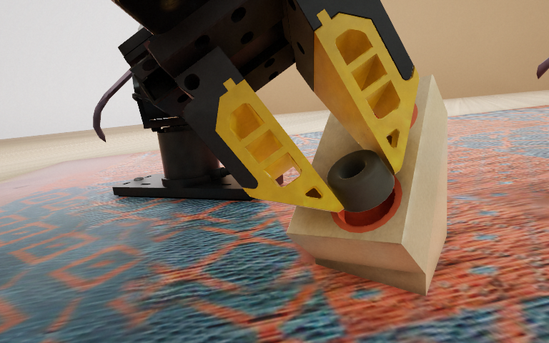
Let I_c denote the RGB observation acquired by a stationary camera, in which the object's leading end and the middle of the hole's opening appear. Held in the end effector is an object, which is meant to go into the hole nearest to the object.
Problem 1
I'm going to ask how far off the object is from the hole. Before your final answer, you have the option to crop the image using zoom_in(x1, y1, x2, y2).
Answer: zoom_in(320, 120, 470, 270)
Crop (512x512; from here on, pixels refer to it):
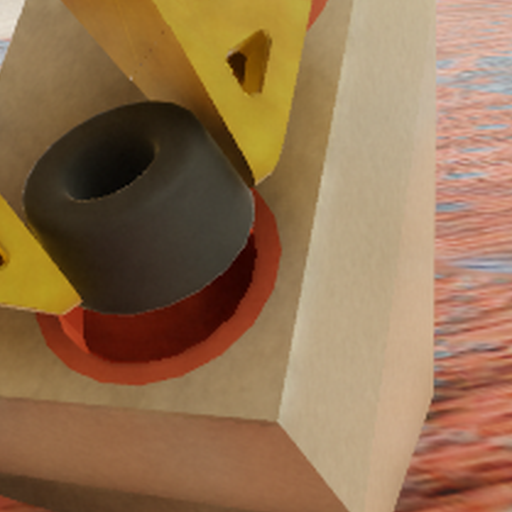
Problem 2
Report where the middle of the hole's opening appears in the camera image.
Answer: (149, 269)
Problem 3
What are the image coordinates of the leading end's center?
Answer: (155, 242)
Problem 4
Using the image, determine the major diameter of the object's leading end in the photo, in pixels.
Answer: 211 px
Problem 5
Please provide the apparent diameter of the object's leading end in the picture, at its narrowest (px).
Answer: 127 px
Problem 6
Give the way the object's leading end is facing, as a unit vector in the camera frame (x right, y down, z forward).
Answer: [0.54, 0.72, 0.43]
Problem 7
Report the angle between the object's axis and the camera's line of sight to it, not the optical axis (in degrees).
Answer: 52.5°
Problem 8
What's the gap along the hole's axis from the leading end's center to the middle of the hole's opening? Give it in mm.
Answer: 4.9 mm
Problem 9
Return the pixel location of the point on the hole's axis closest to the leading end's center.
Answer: (133, 248)
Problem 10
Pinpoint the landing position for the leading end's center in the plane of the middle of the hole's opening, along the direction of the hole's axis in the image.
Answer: (171, 263)
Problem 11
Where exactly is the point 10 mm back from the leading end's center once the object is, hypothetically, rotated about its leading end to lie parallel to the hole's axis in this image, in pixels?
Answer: (120, 197)
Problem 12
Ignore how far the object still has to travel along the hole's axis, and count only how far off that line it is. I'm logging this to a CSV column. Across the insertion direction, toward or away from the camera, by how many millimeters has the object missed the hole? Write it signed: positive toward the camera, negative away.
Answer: 1.2
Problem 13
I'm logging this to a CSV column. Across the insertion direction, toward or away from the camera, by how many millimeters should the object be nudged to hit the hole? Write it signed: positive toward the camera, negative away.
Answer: -1.2
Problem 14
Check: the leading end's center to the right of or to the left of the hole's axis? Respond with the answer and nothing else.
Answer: right
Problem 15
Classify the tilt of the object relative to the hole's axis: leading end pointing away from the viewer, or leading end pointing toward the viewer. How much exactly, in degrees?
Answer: toward, 11.2°
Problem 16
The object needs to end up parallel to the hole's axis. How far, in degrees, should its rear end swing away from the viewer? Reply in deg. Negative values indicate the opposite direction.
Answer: -11.2
